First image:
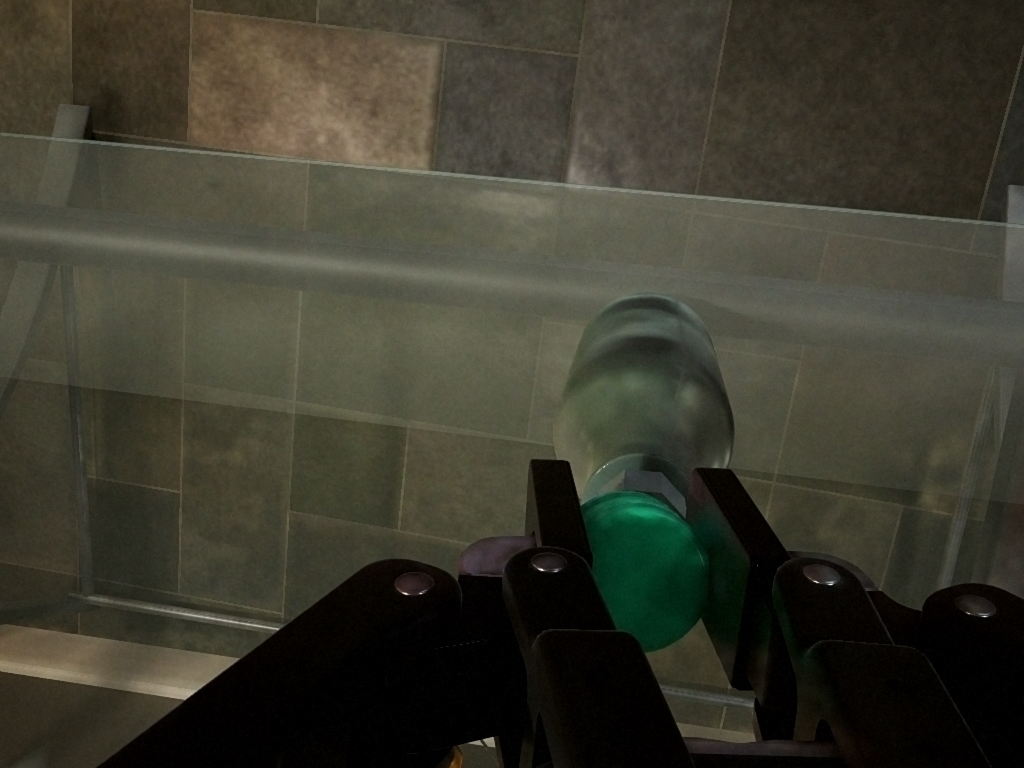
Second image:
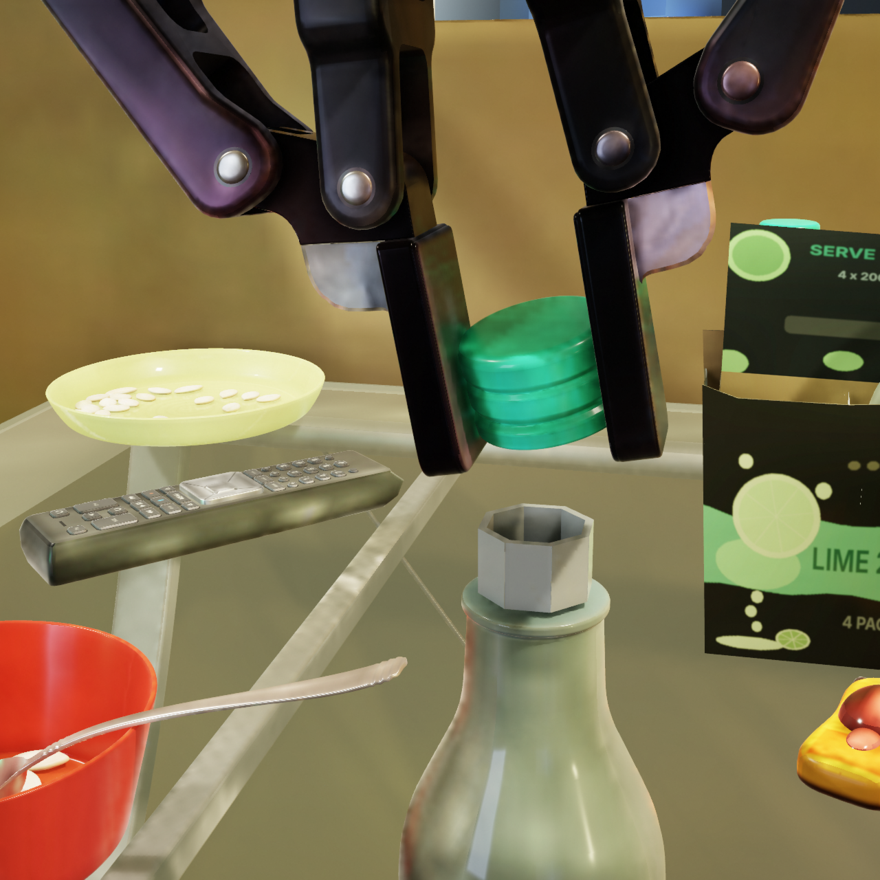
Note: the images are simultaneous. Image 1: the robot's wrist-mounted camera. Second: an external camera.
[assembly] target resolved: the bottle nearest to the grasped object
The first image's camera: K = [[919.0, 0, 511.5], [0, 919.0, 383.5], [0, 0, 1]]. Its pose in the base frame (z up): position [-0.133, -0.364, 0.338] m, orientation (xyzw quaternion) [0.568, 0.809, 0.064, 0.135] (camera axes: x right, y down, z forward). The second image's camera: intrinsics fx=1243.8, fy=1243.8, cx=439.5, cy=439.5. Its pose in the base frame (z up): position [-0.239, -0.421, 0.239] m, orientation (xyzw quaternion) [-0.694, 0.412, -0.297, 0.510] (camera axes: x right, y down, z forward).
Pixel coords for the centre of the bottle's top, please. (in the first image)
[638, 534]

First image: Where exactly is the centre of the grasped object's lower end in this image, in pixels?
[622, 558]

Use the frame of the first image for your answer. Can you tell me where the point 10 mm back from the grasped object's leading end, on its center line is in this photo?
[633, 573]

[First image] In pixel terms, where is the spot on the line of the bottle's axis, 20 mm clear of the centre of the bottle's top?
[637, 578]

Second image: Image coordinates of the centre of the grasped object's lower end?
[553, 412]

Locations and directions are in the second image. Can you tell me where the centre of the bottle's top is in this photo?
[536, 523]

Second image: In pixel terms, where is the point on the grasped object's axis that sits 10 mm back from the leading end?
[540, 357]

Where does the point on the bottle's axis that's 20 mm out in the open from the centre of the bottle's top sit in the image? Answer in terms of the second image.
[538, 411]

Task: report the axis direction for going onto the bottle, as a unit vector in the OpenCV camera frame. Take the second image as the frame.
[0.01, 0.95, 0.30]

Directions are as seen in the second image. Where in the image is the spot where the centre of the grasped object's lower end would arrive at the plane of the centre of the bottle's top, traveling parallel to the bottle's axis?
[551, 534]

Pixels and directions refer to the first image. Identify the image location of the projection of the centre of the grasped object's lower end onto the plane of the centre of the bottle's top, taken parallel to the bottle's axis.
[625, 513]

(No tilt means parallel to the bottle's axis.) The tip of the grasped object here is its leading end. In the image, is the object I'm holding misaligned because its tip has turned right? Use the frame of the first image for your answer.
No

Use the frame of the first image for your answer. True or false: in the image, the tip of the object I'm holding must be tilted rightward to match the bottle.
True

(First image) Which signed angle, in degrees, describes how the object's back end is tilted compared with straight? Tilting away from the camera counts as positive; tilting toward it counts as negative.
-11°

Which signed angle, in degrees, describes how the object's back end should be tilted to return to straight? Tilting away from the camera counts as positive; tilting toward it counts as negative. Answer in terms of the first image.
+11°

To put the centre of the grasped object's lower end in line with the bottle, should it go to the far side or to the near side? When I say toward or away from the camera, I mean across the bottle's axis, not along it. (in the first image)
far side

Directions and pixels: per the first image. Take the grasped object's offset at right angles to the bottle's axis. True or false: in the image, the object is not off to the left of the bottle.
False

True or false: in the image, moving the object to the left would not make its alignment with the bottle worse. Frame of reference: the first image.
False

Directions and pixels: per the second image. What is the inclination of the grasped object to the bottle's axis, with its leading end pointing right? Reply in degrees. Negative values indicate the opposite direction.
13

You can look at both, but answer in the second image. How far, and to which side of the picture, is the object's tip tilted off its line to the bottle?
13° to the right
